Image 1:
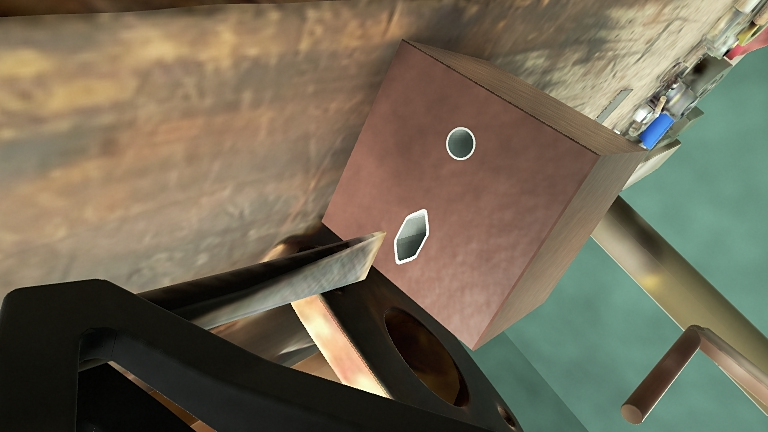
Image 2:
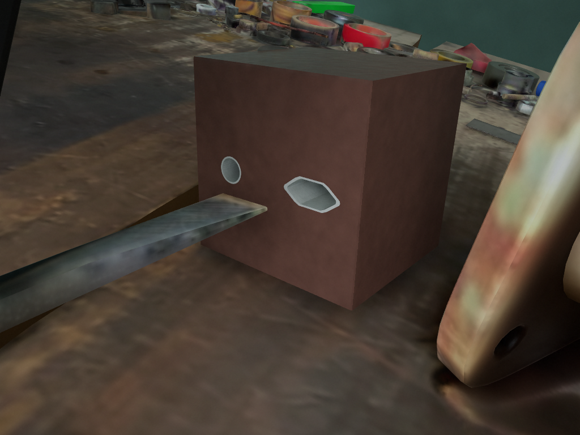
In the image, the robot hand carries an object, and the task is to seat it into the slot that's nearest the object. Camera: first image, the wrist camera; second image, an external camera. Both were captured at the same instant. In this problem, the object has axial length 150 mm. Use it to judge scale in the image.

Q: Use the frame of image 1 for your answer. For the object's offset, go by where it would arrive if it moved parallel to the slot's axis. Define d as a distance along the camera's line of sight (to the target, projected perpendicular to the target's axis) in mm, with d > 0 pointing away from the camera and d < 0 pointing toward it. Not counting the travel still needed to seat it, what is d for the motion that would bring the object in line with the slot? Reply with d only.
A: 4.7

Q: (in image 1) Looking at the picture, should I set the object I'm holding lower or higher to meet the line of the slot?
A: higher
